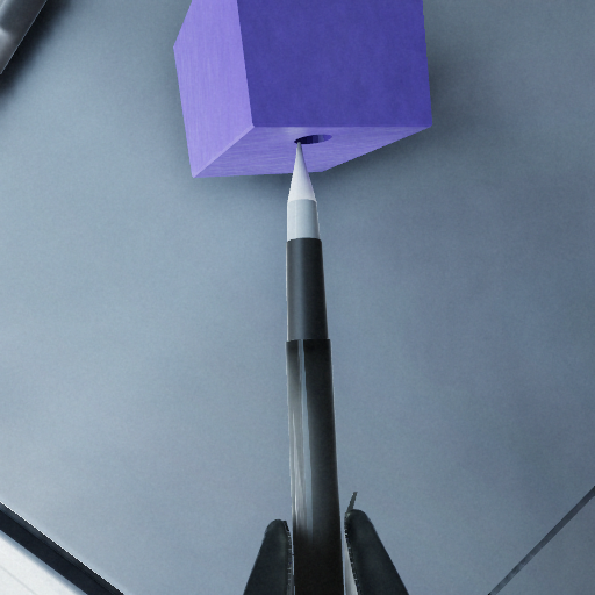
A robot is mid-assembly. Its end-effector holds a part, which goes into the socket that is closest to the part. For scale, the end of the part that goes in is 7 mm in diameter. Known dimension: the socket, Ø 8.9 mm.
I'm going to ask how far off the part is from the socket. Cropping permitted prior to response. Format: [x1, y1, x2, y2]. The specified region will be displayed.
[220, 80, 390, 250]
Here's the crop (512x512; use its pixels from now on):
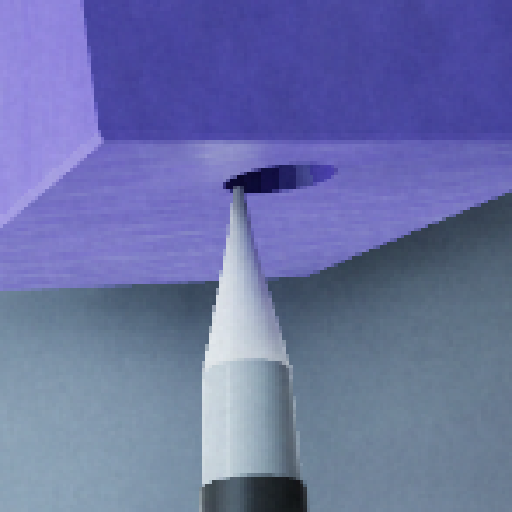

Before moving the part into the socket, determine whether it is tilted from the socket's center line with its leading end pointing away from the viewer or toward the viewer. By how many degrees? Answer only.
Away, 15.9°

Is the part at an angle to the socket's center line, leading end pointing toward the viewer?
No
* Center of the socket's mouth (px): x=280, y=179
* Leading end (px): x=238, y=189
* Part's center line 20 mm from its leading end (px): x=249, y=438
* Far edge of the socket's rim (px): x=280, y=191
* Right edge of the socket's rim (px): x=338, y=171
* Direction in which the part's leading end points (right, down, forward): [-0.04, -0.99, 0.16]
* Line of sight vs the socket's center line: 77.8°
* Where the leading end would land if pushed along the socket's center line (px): x=238, y=185
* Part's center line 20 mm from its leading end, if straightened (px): x=268, y=449
